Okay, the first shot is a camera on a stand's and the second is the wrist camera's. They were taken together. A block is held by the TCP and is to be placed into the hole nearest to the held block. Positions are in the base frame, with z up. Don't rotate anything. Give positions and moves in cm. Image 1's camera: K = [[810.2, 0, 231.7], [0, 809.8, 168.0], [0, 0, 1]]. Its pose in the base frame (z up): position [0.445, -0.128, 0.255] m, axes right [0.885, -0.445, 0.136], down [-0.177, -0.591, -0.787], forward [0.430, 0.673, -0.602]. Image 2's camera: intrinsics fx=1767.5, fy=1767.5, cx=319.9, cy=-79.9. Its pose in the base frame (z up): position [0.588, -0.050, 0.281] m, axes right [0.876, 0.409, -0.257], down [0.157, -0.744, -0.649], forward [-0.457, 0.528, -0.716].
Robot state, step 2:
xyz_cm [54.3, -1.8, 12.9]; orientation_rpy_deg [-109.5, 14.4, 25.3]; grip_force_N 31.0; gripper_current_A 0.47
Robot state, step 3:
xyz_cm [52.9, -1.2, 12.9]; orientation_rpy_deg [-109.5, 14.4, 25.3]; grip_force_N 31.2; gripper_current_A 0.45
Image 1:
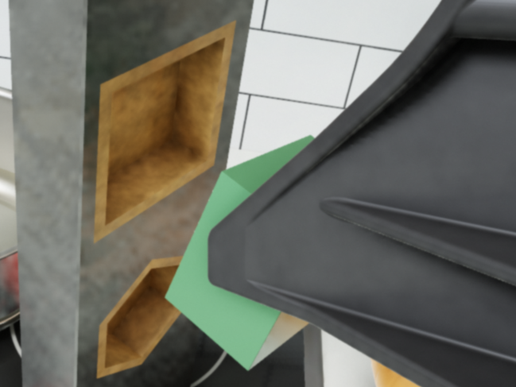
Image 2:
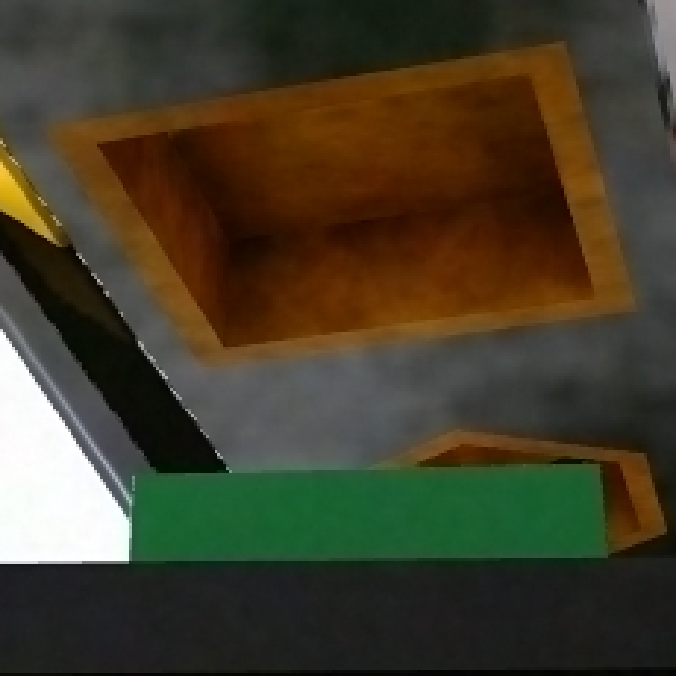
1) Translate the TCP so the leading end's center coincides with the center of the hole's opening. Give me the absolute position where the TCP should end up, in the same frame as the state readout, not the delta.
[51.9, 1.3, 13.8]
